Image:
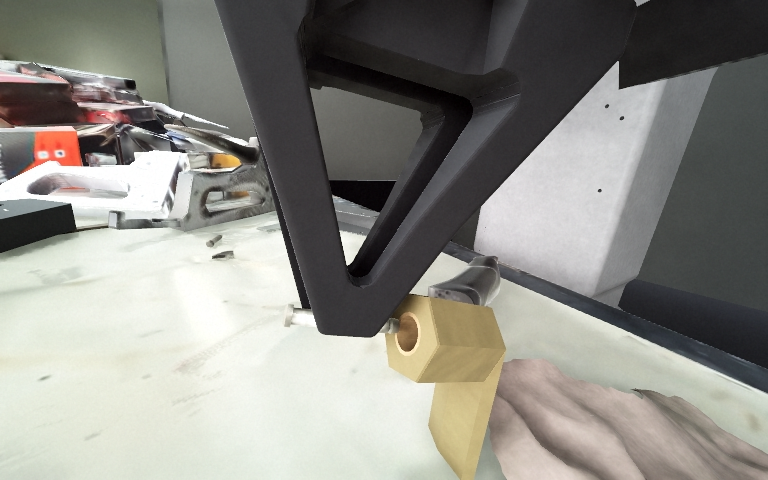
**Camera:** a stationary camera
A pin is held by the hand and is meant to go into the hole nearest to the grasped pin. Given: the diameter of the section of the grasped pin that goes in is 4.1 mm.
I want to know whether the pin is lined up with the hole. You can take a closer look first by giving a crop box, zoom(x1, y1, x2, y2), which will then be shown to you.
zoom(270, 230, 460, 420)
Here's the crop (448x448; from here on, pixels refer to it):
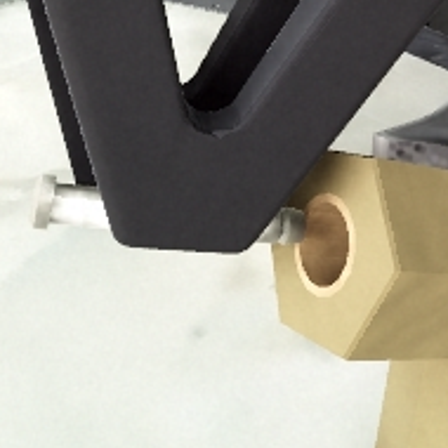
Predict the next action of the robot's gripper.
Tilt the pin's back end 16° closer to the camera, pivoting on its leading end. Shift the pin 3.4 mm closer to the camera. Then slide it straight in.
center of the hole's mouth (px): [323, 243]
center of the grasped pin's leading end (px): [300, 227]
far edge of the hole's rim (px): [299, 241]
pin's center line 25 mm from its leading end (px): [76, 205]
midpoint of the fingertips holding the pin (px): [164, 230]
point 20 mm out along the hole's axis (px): [156, 229]
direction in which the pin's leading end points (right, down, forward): [0.95, 0.17, 0.25]
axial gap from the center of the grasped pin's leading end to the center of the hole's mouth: 0.8 mm
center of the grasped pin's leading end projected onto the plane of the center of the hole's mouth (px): [306, 227]
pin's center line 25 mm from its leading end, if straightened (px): [89, 205]
